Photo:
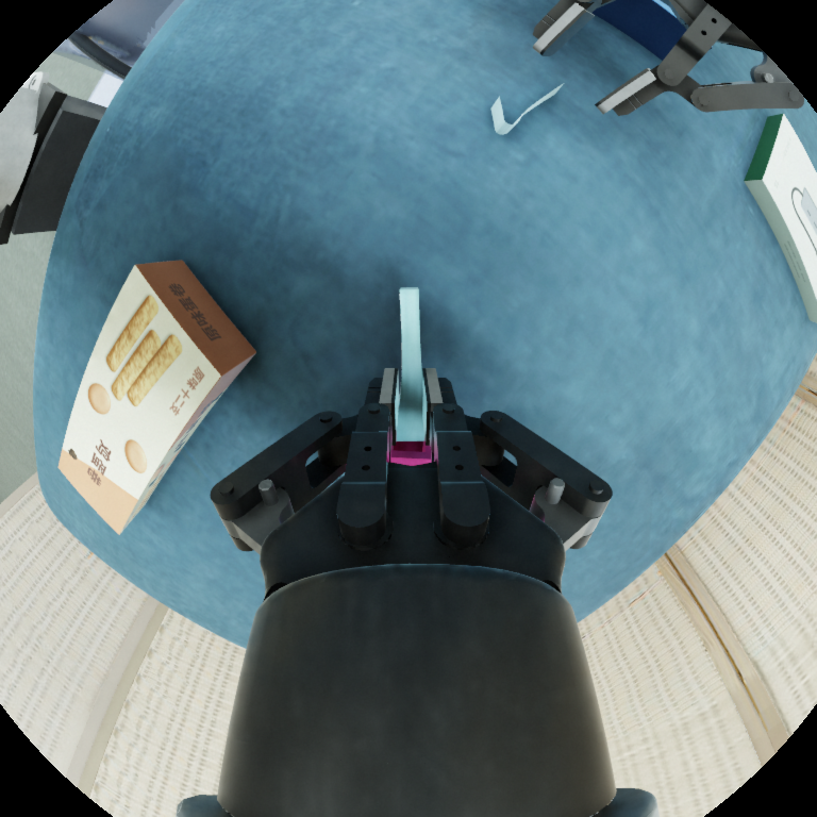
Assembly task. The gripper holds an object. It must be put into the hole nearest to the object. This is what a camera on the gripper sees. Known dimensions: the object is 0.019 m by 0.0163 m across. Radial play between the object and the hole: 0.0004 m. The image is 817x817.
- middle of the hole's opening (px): (408, 441)
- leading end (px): (408, 432)
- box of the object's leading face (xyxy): [392, 425, 424, 441]
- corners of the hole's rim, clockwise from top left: (393, 432), (423, 434), (425, 452), (392, 450)
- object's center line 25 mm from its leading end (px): (407, 389)
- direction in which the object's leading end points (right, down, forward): [0.02, 0.92, 0.39]
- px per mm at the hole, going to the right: 1.8
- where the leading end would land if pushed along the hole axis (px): (408, 440)
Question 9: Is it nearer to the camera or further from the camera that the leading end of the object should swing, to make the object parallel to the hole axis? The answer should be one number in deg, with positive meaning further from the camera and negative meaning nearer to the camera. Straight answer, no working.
1
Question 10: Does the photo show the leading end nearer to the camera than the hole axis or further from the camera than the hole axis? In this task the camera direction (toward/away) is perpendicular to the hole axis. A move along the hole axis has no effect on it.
further
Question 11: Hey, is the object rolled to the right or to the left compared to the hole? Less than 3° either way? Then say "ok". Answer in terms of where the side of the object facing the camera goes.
ok
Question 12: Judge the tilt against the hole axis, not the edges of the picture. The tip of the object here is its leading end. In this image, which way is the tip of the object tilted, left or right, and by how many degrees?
Right, 5 degrees
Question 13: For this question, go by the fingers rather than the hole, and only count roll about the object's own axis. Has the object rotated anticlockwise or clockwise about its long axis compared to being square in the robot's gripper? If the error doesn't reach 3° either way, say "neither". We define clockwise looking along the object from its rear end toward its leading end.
neither
